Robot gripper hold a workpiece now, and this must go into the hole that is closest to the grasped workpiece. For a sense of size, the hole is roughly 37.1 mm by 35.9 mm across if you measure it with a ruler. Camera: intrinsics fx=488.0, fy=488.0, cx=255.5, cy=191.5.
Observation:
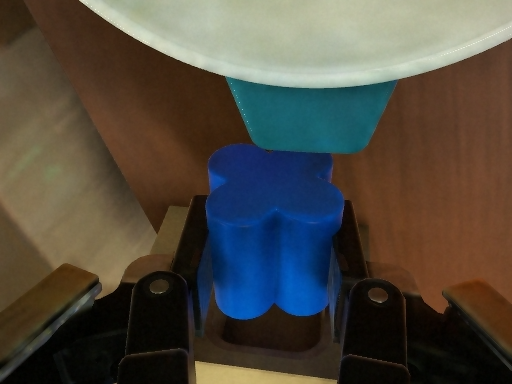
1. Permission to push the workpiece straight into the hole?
No. Turn the workpiece 12.0 degrees clockwise, as seen from its tail end. Then push it straight in.
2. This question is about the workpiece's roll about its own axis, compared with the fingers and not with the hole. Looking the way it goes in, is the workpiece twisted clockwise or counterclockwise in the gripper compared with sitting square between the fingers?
It's twisted counterclockwise in the gripper.
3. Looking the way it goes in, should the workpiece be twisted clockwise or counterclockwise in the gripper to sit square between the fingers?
It should be twisted clockwise in the gripper.
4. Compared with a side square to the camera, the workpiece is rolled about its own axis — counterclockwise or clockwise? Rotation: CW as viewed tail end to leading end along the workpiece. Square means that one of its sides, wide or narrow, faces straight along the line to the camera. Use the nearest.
counterclockwise
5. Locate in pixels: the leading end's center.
[271, 273]
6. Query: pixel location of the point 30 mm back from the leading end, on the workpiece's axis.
[272, 205]
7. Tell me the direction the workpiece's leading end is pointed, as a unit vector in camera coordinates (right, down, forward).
[0.01, 0.76, 0.65]
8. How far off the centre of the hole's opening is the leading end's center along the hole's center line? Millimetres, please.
14.7 mm
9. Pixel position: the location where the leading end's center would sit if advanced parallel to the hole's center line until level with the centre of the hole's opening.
[270, 300]
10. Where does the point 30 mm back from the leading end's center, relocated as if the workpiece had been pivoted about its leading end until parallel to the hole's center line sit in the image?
[272, 205]
